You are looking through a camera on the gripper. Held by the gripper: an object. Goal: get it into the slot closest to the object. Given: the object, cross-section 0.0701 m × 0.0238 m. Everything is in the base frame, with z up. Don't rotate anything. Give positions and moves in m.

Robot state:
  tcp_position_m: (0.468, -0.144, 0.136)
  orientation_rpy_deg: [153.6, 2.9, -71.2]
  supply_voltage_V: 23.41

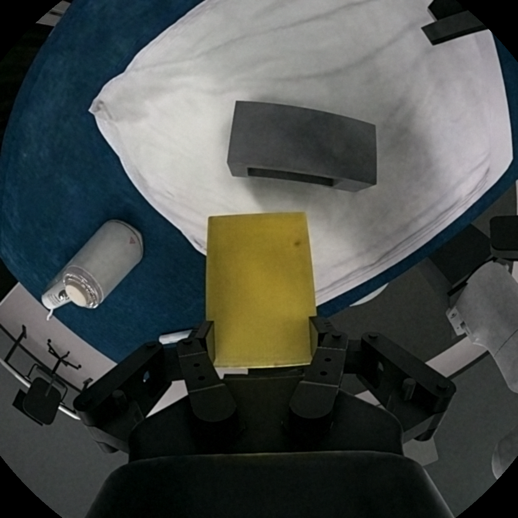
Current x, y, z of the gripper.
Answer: (0.468, -0.144, 0.136)

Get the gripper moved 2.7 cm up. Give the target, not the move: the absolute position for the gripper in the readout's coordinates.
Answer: (0.468, -0.144, 0.163)
